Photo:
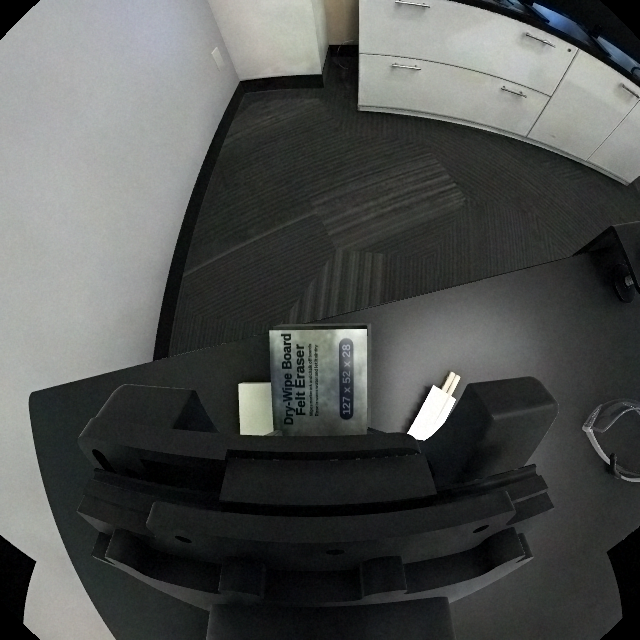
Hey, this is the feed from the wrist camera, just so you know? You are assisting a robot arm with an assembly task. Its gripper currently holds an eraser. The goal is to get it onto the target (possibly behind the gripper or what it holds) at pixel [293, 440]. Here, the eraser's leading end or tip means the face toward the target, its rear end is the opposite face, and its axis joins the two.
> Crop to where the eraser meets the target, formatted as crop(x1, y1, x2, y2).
crop(150, 270, 440, 560)
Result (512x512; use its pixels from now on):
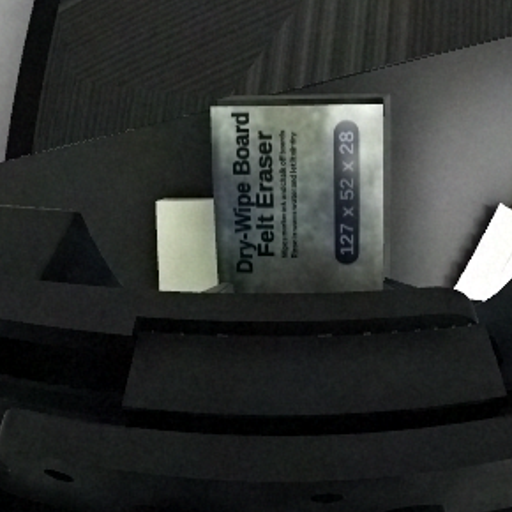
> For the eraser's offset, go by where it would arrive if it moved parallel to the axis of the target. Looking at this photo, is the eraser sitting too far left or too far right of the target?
It's sitting too far right.
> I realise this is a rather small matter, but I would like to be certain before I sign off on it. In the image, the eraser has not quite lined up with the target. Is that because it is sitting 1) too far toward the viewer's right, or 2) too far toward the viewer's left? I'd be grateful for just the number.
1
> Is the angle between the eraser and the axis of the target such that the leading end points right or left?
left
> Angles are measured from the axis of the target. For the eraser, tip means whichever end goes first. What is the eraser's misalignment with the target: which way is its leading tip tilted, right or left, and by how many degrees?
Left, 4 degrees
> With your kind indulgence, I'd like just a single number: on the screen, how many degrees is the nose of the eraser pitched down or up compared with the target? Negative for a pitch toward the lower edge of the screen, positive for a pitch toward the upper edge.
+10°
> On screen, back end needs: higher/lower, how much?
Higher, 10°
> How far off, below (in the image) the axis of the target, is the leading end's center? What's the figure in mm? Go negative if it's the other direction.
-12.8
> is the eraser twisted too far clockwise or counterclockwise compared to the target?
clockwise
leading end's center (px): [313, 276]
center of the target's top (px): [253, 300]
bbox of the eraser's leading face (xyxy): [231, 93, 390, 420]
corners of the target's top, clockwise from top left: [155, 199], [352, 196], [357, 395], [165, 387]
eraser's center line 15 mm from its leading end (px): [312, 292]
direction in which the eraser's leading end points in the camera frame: [0.04, 0.02, 1.00]
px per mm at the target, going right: 2.5
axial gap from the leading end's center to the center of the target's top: 13.8 mm
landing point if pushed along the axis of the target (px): [316, 270]
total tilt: 11°
